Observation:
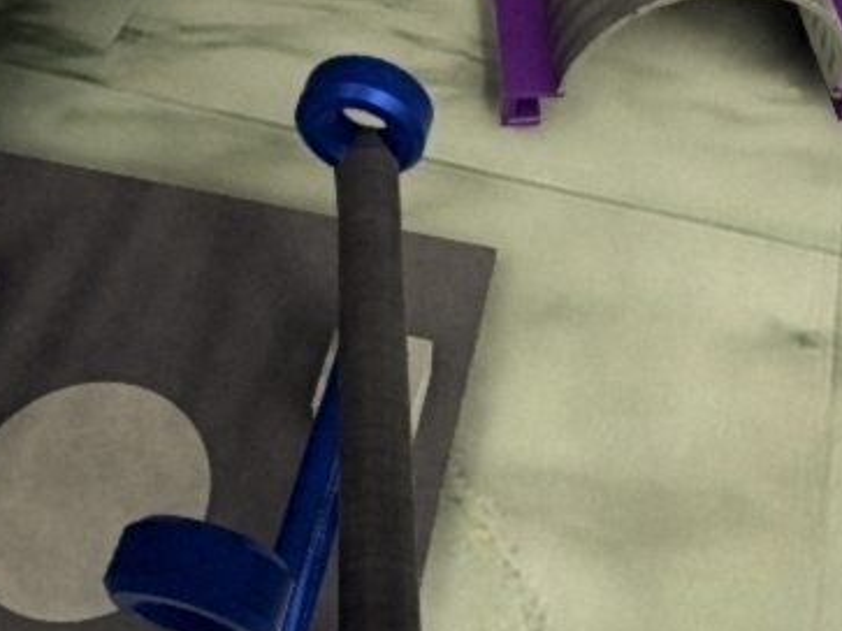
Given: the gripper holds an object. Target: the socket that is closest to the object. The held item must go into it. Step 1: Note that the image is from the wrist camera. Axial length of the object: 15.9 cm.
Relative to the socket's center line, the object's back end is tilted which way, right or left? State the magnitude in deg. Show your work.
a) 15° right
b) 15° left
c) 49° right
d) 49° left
Leading end at [367, 133]
50 mm back along its center line: [372, 346]
If it were straight, that would be at [294, 343]
The difference has a component of 73.9 px right
At about 5.79 px/mm, that's 73.9 / 5.79 = 12.8 mm
Its back end leans asin(12.8 / 50) = 15° that way, so its leading end points left
Answer: a

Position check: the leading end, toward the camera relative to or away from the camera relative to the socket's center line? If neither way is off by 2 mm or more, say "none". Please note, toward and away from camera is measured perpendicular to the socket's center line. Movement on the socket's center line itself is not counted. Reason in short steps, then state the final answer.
Leading end at [367, 133], socket at [356, 139]
Gap along the axis ≈ 1.7 mm
Pushed straight in, it lands at [369, 127]
Its miss has a component of 15.1 px toward the camera
Scale that way ≈ 3.18 px/mm
Offset = 15.1 / 3.18 = 4.7 mm
Answer: Toward

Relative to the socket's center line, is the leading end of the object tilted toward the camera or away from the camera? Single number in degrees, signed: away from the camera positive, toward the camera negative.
+6

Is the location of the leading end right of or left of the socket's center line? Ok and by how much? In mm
Right, 1.7 mm
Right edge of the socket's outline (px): [394, 152]
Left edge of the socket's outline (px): [318, 125]
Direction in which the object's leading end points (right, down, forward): [-0.03, -0.81, 0.58]
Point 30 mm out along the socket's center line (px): [315, 255]
